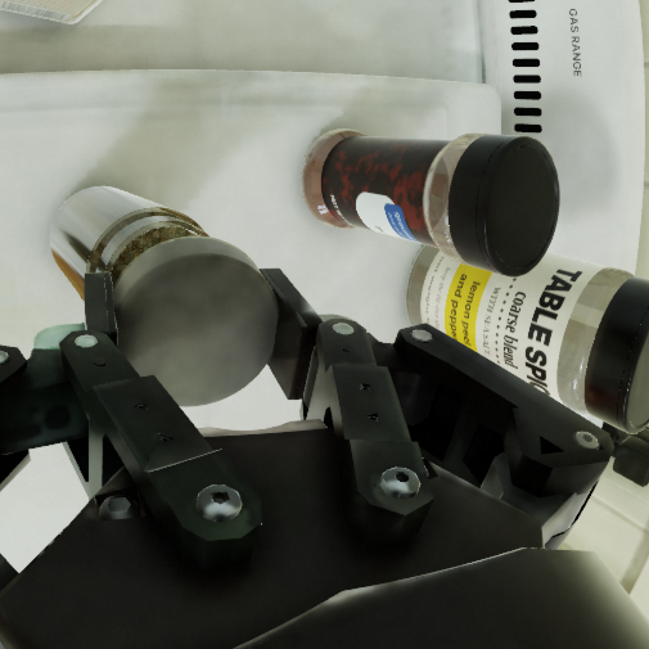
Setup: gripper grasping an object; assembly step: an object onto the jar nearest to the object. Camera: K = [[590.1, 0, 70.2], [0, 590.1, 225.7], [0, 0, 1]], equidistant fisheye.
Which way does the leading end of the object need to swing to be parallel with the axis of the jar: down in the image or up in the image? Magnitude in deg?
9° down
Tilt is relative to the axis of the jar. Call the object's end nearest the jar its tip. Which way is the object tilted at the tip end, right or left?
Right
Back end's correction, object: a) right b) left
a
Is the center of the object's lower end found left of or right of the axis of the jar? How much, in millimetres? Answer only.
1.7 mm right
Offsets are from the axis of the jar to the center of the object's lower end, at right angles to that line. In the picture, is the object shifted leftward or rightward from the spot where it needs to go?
It's shifted rightward.
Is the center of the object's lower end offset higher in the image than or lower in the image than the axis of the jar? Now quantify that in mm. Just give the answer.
4.2 mm lower
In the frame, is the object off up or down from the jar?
down
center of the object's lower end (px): (188, 313)
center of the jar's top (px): (167, 287)
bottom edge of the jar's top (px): (164, 350)
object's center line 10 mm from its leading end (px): (195, 330)
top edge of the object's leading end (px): (194, 234)
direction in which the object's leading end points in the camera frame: [0.00, -0.31, 0.95]
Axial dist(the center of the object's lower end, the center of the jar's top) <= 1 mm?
no
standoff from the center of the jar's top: 13.0 mm
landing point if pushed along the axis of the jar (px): (172, 300)
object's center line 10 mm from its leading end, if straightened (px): (202, 324)
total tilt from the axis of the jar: 13°
